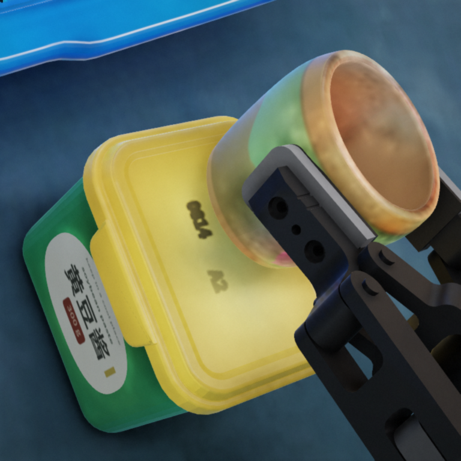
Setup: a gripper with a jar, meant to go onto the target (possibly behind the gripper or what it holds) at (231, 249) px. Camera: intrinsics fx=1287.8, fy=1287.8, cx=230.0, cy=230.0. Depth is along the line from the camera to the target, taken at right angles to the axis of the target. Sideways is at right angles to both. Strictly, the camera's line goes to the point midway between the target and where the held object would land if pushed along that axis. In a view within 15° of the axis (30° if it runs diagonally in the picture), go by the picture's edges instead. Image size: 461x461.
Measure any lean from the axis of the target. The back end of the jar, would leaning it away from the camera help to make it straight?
No
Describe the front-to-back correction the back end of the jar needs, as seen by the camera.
Leaning toward the camera
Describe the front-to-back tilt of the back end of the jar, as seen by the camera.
Leaning away from the camera
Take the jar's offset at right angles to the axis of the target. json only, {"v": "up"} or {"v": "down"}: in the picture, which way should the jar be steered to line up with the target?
{"v": "down"}
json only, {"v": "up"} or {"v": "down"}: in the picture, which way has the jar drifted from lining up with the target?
{"v": "up"}
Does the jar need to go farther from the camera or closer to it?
Closer to the camera, by 13.2 mm.
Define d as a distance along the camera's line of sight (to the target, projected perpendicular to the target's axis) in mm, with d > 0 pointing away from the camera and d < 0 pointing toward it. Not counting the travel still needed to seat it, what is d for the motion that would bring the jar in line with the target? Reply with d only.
-13.2
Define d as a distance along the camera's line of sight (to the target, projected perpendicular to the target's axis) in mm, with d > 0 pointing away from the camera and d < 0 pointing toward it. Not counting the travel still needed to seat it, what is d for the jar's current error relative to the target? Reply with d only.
13.2
